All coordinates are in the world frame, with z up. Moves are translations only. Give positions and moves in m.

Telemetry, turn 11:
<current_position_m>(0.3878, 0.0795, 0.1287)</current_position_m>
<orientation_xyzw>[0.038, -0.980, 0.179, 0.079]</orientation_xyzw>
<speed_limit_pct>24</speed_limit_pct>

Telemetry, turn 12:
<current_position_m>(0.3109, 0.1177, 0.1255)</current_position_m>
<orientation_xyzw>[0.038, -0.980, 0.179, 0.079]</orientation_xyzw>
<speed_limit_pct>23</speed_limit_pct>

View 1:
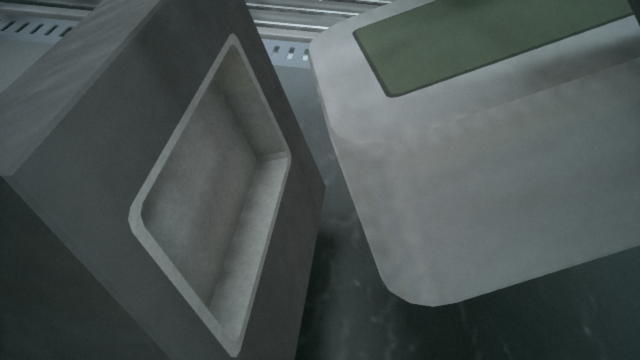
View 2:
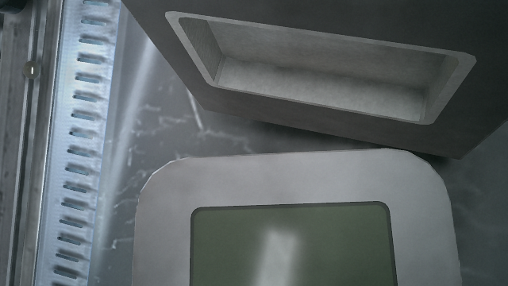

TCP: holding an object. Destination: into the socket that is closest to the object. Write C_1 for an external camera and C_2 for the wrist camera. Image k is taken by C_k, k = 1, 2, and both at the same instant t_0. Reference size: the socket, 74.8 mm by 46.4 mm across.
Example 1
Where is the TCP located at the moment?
(0.3109, 0.1177, 0.1255)
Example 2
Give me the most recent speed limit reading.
23%
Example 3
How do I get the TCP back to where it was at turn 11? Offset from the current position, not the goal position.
(0.0769, -0.0382, 0.0032)
